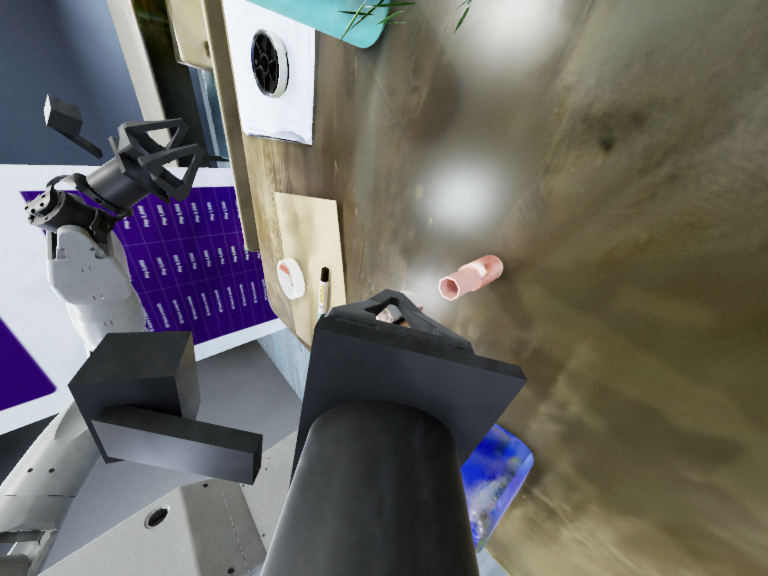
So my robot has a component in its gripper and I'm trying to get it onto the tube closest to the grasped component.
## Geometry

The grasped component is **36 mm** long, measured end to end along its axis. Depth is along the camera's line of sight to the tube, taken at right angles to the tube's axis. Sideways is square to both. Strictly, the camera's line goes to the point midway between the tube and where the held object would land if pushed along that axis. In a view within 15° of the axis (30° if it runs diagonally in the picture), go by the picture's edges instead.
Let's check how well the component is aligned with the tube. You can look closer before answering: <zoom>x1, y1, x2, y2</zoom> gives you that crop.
<zoom>340, 240, 480, 380</zoom>
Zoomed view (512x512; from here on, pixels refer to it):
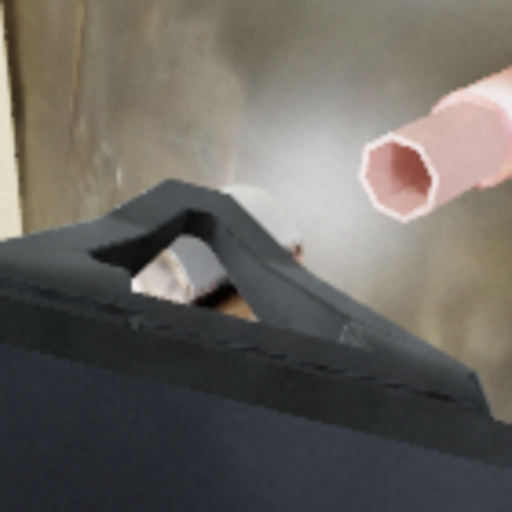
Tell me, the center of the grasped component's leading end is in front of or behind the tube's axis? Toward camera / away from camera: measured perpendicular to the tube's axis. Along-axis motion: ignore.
behind
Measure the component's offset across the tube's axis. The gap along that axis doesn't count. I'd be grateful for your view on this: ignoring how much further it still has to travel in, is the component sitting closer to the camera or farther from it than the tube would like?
farther
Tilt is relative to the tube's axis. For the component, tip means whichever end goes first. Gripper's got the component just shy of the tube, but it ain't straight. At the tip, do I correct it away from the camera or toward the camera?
Toward
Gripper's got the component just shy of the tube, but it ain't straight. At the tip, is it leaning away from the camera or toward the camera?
Away
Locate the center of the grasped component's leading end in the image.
(252, 243)
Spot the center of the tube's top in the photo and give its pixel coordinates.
(397, 177)
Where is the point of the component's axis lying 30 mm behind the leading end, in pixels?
(160, 287)
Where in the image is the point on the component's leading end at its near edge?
(296, 220)
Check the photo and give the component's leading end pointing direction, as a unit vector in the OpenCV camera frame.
[0.65, -0.22, 0.73]
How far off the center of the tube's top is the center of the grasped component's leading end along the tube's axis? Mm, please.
35.8 mm
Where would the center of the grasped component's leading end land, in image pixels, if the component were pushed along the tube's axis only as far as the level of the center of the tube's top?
(351, 193)
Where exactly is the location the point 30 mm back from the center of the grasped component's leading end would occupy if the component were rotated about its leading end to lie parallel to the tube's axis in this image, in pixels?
(148, 294)
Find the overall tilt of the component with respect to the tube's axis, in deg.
7°
